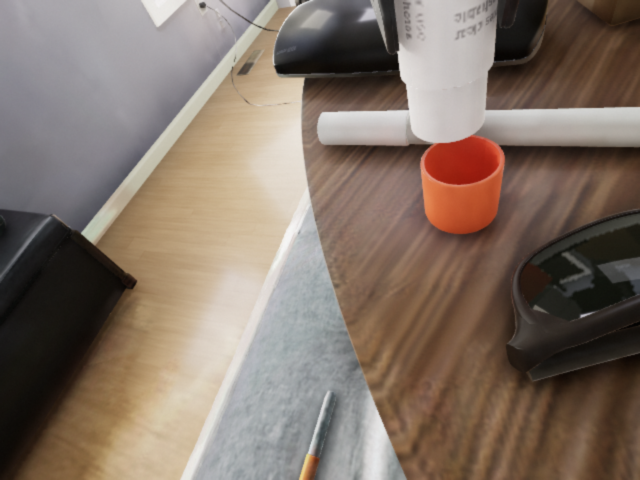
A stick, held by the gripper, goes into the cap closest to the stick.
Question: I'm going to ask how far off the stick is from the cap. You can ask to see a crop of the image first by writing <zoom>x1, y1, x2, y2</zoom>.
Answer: <zoom>320, 0, 620, 300</zoom>
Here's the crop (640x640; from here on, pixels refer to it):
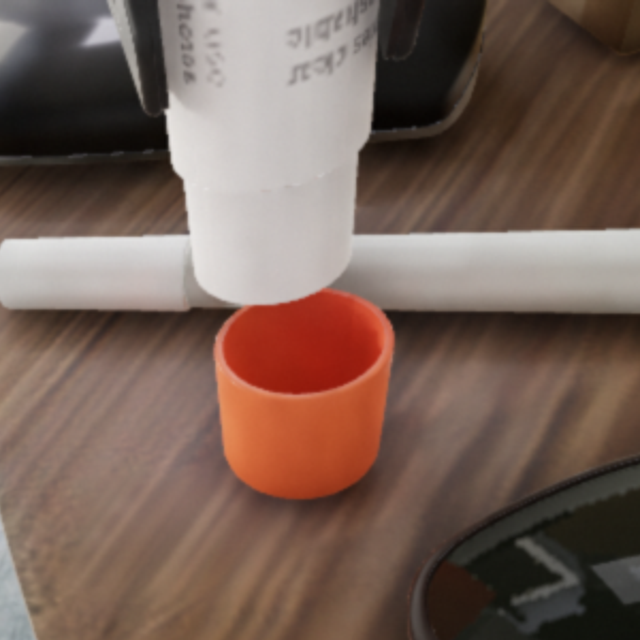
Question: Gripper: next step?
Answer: Shift the stick 4.6 mm to the right and 9.3 mm nearer to the camera. Then slide it straight in.
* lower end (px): (270, 258)
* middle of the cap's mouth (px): (301, 340)
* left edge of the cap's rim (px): (221, 345)
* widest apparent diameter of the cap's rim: 164 px
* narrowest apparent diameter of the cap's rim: 101 px
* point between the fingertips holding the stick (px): (284, 47)
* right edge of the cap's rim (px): (385, 334)
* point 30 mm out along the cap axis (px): (304, 163)
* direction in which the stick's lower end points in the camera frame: [0.27, 0.63, 0.73]
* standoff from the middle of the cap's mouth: 9.2 mm
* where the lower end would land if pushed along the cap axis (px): (271, 304)
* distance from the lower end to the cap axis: 10.4 mm
